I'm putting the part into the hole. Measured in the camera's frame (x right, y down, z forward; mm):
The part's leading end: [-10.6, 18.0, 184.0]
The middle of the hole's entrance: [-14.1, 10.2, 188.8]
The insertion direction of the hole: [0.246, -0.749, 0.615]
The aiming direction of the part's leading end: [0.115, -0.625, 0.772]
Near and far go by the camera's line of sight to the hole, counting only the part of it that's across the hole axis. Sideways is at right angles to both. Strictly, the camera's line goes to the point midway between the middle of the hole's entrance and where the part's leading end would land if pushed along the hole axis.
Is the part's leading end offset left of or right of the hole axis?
Right

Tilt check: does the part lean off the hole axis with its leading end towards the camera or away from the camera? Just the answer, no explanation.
Away

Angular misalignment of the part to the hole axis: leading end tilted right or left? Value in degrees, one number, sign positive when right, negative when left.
-4.3
